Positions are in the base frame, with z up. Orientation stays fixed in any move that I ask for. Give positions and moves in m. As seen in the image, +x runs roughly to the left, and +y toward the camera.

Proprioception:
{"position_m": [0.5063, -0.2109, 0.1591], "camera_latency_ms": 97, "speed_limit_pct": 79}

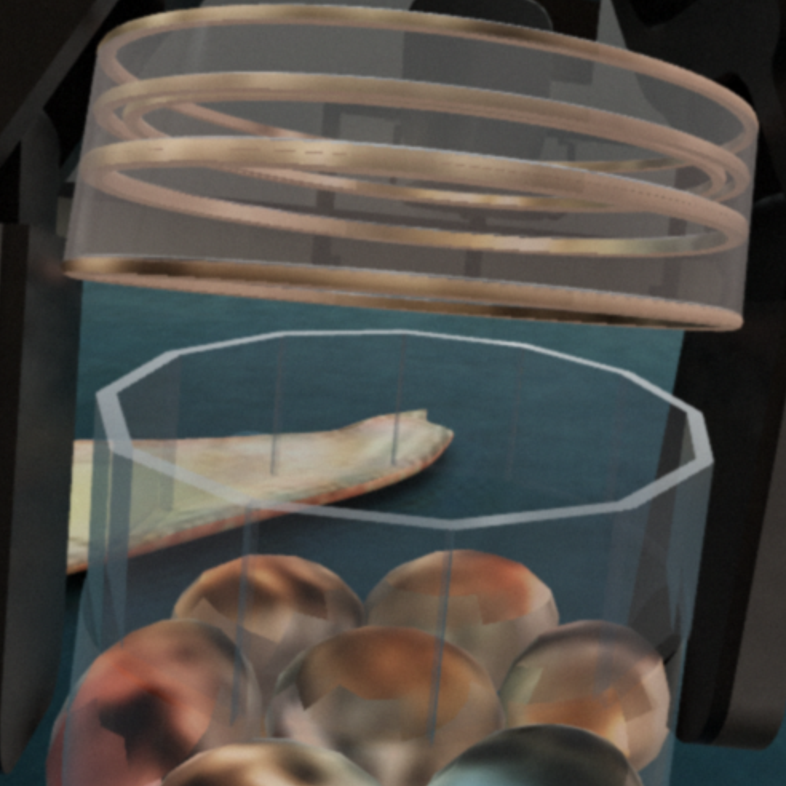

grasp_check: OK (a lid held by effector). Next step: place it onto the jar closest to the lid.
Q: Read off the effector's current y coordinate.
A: -0.2109 m

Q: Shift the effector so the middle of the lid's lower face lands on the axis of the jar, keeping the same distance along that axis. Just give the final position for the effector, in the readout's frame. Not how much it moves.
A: [0.5047, -0.2065, 0.1591]
